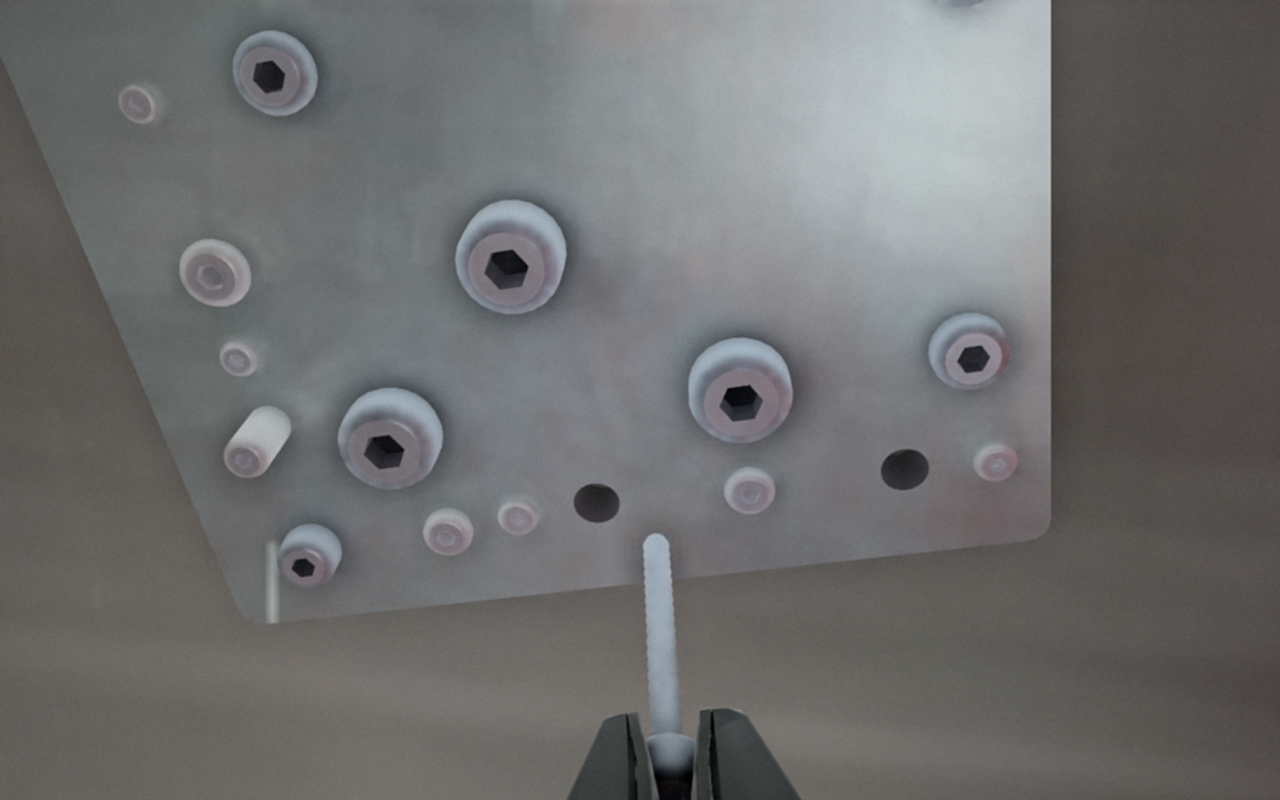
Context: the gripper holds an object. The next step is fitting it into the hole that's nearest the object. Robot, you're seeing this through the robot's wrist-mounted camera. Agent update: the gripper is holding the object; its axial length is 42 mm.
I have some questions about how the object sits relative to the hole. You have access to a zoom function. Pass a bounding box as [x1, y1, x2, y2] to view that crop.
[490, 390, 770, 670]
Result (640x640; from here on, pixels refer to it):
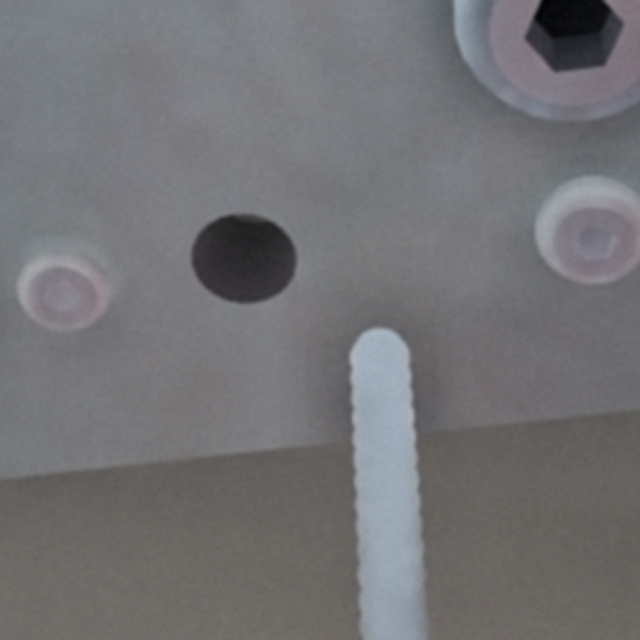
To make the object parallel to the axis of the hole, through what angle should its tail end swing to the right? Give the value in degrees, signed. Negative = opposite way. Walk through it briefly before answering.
Leading end at [379, 348]
20 mm back along its center line: [392, 581]
If it were straight, that would be at [369, 588]
The difference has a component of 22.0 px to the right
At about 20.91 px/mm, that's 22.0 / 20.91 = 1.1 mm
Its tail end leans asin(1.1 / 20) = 3° that way, so its leading end points to the left
So: -3
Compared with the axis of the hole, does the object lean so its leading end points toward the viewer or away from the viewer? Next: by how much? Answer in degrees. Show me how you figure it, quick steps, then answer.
If it were straight, the object would be seen about 35° from end-on
It's seen about 34° from end-on
Its tail end leans 35 - 34 = 1° toward the viewer, so its leading end points away from the viewer
So: away, 1°
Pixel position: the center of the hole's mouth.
[244, 258]
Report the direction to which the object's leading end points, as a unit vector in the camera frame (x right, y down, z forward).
[-0.02, -0.44, 0.90]
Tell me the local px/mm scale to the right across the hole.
17.2
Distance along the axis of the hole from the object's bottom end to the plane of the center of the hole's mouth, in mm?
8.4 mm
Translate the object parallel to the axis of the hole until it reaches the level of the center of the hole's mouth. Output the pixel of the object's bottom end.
[383, 265]
